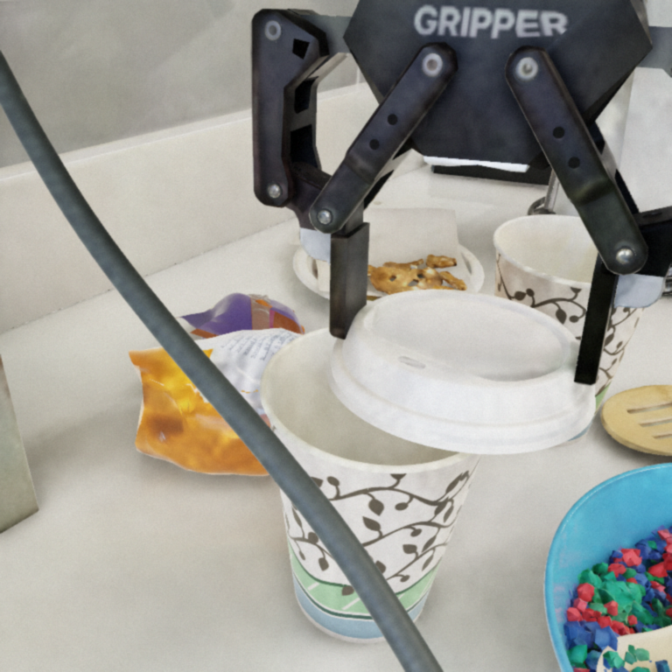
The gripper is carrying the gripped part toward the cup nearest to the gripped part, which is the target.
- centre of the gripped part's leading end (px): (458,376)
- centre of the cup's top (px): (381,385)
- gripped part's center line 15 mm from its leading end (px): (464,337)
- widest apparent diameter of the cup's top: 244 px
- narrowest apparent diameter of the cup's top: 145 px
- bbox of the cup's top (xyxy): [259, 321, 503, 469]
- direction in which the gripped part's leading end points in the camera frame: [-0.06, 0.90, 0.44]
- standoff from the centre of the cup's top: 12.0 mm
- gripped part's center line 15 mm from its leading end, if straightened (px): (464,339)
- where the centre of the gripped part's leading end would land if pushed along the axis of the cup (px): (453,403)
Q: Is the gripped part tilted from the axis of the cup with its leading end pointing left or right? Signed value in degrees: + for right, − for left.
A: 1
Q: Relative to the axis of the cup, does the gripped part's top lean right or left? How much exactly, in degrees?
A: left, 1°
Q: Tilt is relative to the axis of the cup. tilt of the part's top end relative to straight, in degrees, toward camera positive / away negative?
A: -6°
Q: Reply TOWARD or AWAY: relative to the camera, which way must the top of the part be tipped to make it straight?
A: TOWARD
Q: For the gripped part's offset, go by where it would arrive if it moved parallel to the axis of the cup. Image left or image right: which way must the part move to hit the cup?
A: Image left
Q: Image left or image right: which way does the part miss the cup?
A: Image right
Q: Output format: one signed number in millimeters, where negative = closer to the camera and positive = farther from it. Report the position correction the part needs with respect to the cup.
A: 4.5
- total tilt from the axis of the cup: 6°
